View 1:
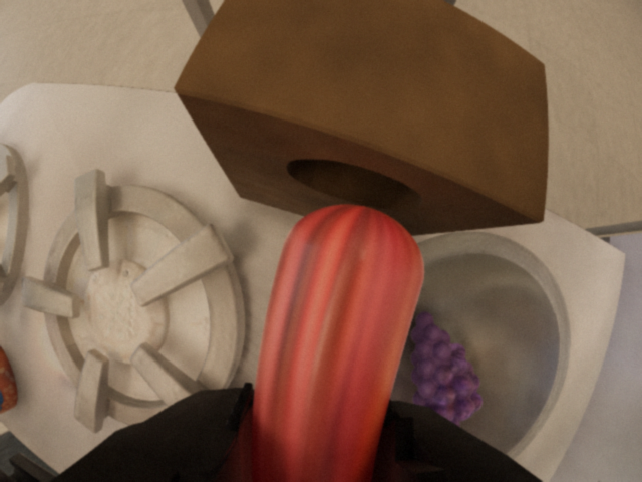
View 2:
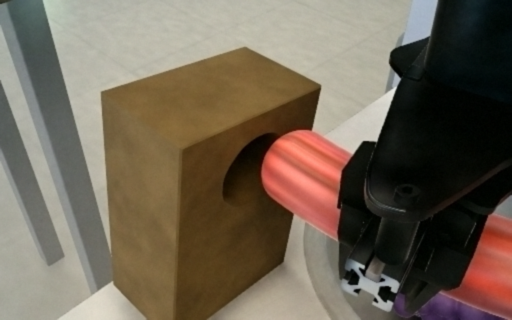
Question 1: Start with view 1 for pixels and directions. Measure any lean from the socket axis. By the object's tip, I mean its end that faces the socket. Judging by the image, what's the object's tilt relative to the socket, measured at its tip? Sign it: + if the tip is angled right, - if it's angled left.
-13°
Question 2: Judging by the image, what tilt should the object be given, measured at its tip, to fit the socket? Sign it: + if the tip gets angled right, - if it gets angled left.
13°
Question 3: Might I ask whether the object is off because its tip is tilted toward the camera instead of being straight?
Yes
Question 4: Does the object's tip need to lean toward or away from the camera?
It needs to lean away from the camera.
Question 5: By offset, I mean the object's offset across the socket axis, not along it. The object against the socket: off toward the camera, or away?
toward the camera
